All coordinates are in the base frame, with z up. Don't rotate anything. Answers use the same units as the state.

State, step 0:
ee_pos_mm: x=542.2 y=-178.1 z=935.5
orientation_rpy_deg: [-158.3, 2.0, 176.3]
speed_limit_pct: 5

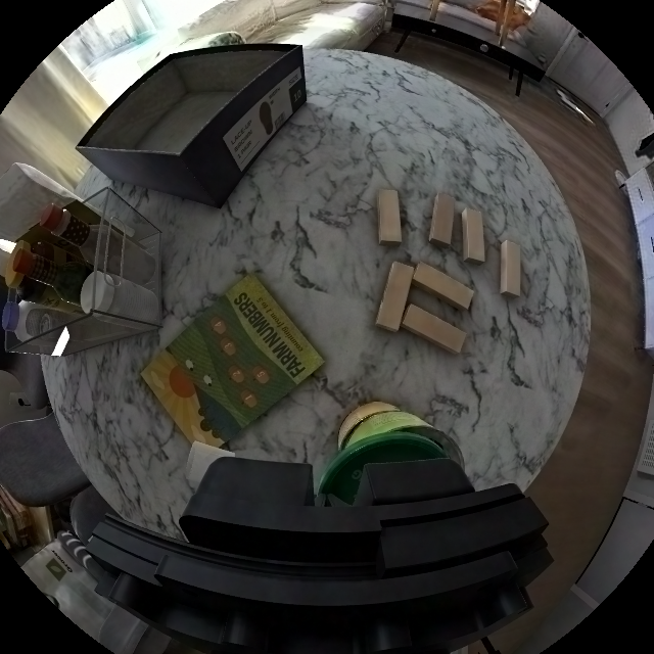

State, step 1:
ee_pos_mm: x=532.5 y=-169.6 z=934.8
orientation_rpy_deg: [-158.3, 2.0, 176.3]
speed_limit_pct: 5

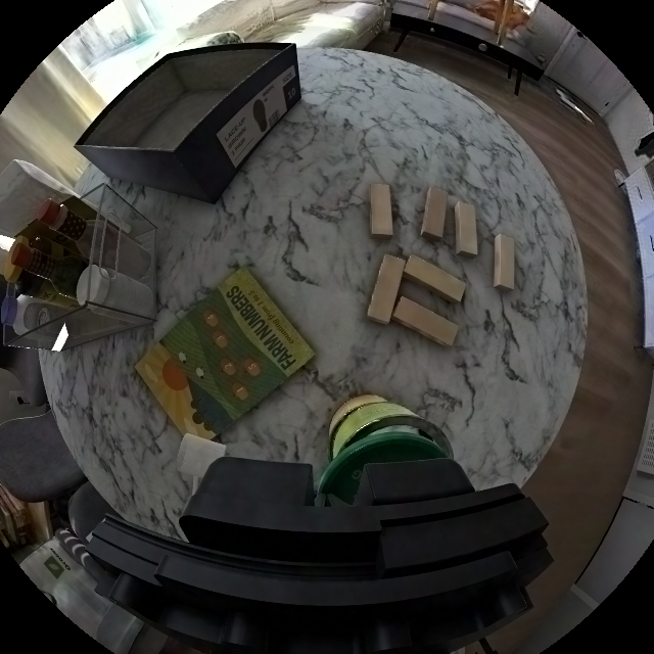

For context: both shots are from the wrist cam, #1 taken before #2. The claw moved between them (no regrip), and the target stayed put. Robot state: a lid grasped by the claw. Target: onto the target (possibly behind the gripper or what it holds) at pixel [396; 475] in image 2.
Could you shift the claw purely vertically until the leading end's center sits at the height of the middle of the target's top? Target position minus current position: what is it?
x=0.0 y=0.0 z=-14.1
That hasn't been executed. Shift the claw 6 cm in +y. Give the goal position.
x=532.5 y=-109.6 z=934.8
